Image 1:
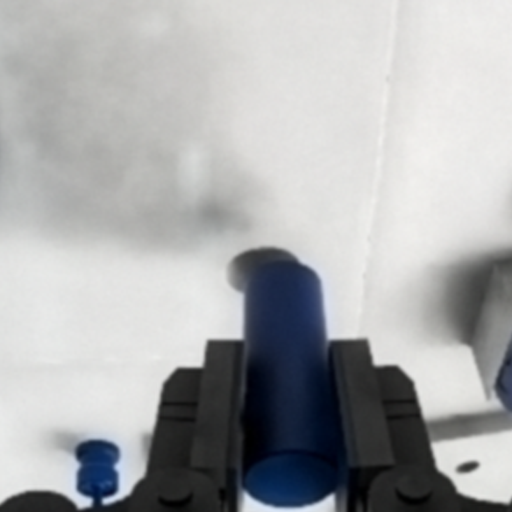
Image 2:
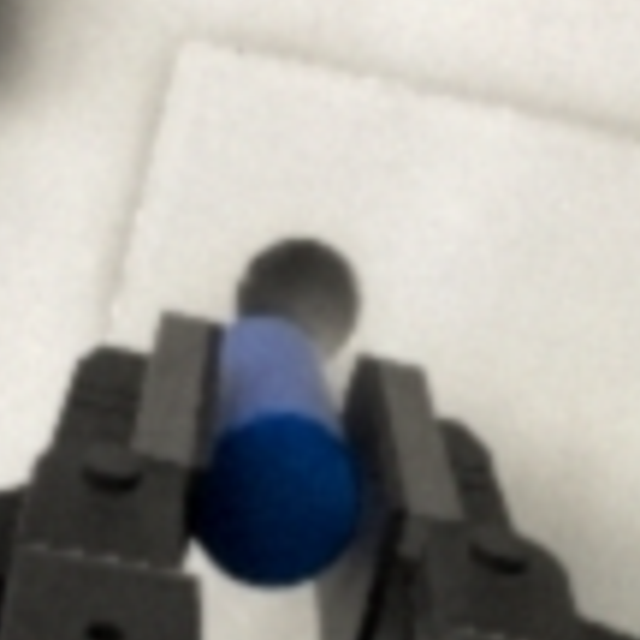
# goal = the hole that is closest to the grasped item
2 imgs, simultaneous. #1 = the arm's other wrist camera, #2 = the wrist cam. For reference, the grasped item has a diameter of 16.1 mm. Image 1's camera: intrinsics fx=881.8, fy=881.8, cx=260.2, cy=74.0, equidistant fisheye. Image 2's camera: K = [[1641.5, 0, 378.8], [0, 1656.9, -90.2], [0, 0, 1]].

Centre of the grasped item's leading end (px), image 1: (282,289)
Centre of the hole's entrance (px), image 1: (262,272)
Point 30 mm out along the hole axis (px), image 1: (277,385)
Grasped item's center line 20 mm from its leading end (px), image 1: (285,358)
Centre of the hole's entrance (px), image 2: (299,304)
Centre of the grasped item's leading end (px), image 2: (259,382)
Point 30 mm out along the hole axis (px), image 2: (302,293)
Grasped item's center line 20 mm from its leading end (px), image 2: (264,423)
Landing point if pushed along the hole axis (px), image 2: (260,382)
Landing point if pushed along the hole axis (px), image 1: (275,240)
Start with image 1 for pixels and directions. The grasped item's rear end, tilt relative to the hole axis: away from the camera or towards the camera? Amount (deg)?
11.7° towards
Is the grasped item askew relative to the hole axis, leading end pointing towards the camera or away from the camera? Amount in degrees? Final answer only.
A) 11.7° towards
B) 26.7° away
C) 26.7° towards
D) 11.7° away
D
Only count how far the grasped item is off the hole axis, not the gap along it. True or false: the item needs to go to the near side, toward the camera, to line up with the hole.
False
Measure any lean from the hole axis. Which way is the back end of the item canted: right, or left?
It's canted left.
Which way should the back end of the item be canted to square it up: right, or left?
It should be canted right.
